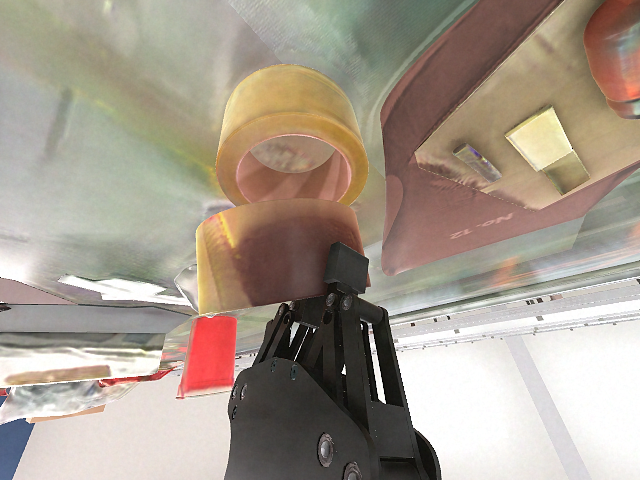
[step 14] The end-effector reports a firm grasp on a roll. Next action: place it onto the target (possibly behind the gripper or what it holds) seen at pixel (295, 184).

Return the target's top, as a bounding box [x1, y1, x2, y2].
[216, 112, 368, 225]
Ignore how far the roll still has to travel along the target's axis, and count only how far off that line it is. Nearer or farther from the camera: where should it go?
nearer
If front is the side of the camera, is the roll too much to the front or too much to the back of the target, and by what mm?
Too much to the back, 4.3 mm.
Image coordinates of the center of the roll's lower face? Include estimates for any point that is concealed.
(281, 231)
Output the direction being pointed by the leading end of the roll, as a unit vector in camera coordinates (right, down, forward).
[-0.16, -0.96, 0.23]
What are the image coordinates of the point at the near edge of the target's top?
(295, 111)
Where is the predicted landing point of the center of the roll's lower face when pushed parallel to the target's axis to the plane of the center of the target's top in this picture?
(280, 188)
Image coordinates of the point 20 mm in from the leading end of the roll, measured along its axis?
(285, 260)
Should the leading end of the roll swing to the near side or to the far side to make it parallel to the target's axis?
far side
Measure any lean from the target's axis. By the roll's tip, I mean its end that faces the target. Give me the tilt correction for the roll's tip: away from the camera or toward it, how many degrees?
Away from the camera, 15.1°
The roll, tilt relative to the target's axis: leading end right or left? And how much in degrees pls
5.4° left
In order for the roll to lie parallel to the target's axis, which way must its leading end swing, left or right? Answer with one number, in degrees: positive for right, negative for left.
5.4
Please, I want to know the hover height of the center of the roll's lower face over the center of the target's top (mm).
37.0
